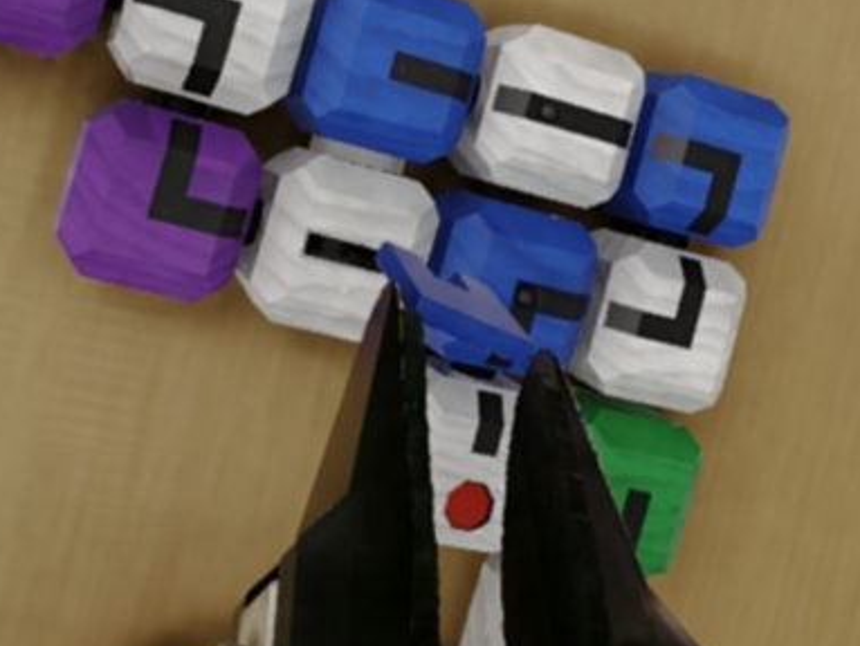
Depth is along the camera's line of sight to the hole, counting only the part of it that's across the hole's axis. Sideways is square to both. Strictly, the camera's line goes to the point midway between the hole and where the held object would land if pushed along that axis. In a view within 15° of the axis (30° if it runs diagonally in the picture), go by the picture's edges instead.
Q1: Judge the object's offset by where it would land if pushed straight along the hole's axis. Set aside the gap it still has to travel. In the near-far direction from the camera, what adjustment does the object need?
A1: Move it farther from the camera.
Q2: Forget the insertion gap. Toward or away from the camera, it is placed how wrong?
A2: Too much toward the camera
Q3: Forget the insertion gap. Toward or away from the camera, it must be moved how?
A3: Away from the camera
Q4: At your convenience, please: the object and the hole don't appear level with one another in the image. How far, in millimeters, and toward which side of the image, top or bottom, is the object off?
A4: Toward the top, 4.0 mm
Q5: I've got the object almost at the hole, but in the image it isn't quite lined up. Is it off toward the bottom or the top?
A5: top
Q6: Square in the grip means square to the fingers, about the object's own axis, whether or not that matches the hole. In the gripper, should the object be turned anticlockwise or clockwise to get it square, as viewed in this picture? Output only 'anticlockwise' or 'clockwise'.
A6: anticlockwise
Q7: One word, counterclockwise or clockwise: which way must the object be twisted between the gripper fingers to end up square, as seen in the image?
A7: counterclockwise
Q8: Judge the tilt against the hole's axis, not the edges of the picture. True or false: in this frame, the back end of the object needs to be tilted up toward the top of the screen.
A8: True
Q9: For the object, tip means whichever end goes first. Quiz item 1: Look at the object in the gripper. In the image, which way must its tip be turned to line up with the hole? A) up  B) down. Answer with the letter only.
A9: B
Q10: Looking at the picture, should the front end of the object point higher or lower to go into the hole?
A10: lower
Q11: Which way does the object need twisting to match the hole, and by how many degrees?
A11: Counterclockwise, 9°
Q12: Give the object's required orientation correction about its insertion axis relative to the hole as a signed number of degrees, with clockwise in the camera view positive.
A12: -9°
